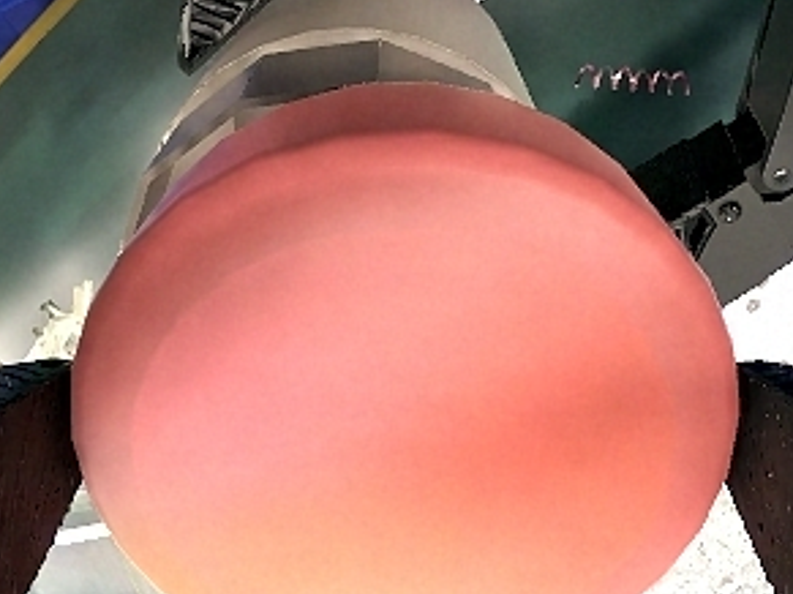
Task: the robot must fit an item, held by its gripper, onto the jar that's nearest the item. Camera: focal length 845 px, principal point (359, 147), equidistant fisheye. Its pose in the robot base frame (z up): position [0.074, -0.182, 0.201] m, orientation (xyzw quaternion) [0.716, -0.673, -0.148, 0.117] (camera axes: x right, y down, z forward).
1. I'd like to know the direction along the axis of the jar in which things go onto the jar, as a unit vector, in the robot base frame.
[0.00, 0.00, -1.00]
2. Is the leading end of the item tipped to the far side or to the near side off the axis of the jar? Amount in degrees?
Far side, 5.1°
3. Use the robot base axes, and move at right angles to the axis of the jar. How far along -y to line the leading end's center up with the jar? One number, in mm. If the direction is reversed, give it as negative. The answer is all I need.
-9
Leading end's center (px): (404, 360)
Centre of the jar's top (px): (346, 314)
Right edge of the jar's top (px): (582, 326)
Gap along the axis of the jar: 11 mm
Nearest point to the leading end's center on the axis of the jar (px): (340, 356)
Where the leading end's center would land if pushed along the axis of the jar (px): (405, 318)
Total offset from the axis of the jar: 9 mm
